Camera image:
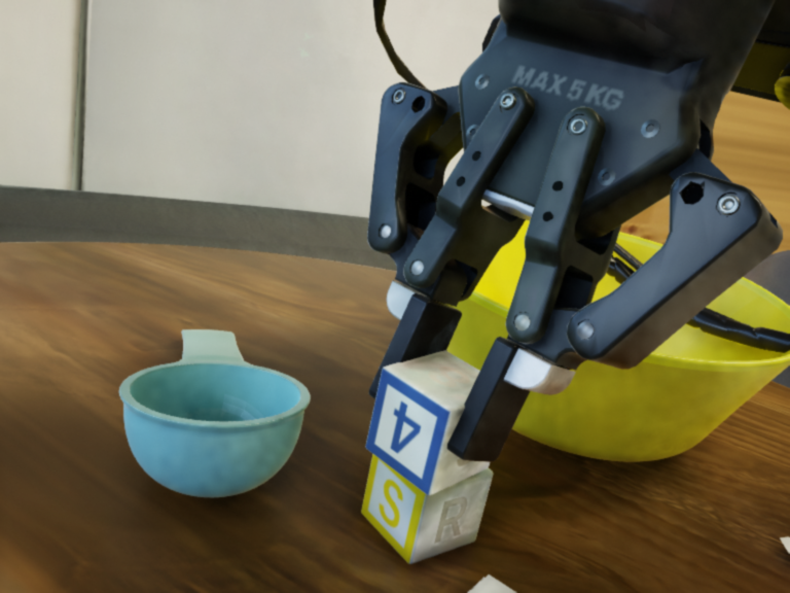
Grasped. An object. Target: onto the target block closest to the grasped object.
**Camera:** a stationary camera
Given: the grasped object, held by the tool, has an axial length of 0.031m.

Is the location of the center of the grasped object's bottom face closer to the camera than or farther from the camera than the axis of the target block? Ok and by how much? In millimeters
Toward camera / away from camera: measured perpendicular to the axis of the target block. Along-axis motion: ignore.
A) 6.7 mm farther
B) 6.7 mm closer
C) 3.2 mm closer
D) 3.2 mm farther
B
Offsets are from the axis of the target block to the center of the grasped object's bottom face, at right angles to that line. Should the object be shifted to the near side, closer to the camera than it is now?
No
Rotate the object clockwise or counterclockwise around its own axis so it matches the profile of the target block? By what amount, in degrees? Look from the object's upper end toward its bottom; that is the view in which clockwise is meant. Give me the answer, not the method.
clockwise, 9°
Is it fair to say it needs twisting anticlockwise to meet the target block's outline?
No
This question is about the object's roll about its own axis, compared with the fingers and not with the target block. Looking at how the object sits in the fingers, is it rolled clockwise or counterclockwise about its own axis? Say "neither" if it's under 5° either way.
neither
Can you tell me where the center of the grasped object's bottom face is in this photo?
[426, 458]
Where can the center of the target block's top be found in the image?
[434, 456]
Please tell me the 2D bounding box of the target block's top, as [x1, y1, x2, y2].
[373, 426, 495, 492]
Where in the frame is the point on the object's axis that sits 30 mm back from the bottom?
[445, 378]
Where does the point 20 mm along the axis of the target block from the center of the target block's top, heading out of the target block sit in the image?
[445, 405]
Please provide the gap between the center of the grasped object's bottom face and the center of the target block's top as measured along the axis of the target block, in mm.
2.8 mm
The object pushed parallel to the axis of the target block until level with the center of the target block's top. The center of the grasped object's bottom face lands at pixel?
[425, 465]
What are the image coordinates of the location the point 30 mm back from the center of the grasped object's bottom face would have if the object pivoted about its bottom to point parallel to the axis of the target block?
[444, 378]
